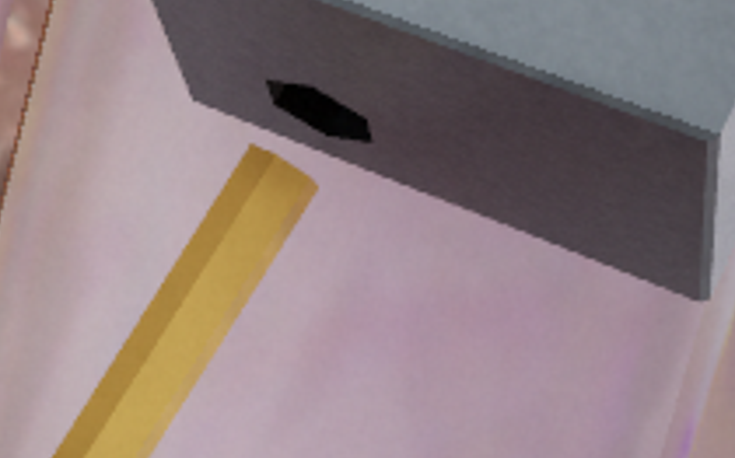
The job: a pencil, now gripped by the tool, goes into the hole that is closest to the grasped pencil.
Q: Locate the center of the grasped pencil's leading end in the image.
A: (285, 165)
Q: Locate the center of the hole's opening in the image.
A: (319, 111)
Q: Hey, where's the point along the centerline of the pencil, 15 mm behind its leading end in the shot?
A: (182, 327)
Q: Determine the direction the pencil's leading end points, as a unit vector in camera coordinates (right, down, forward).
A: [0.54, -0.84, 0.08]
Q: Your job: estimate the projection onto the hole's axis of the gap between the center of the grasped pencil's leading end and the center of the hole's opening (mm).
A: 6.1
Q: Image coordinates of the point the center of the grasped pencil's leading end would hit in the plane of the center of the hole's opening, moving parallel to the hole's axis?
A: (319, 99)
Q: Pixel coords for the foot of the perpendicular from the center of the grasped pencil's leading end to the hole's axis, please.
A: (285, 176)
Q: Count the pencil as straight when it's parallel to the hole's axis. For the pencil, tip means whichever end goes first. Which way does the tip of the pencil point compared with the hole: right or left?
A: Right
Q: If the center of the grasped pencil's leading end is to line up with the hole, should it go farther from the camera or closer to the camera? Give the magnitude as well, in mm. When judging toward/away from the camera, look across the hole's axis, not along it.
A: 2.7 mm farther
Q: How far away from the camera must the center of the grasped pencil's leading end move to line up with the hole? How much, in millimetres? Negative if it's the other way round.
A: 2.7
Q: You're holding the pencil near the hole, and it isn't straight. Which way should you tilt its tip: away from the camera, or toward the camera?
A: away
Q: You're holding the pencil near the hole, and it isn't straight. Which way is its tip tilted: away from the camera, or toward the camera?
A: toward
